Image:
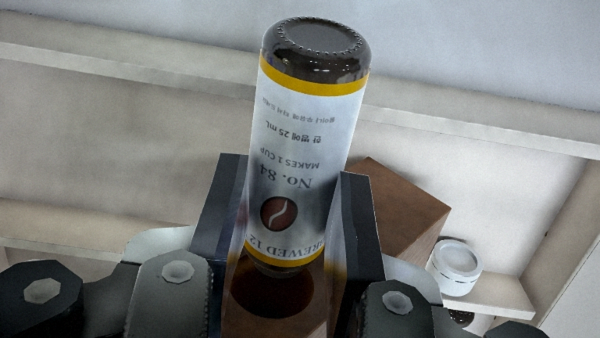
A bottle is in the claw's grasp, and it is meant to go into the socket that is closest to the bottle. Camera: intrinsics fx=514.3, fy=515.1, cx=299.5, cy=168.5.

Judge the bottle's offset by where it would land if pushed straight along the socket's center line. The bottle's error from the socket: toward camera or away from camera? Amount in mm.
Away from camera, 7.9 mm.
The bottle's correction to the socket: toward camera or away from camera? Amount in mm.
Toward camera, 7.9 mm.
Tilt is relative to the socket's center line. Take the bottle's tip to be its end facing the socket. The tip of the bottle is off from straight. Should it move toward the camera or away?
toward
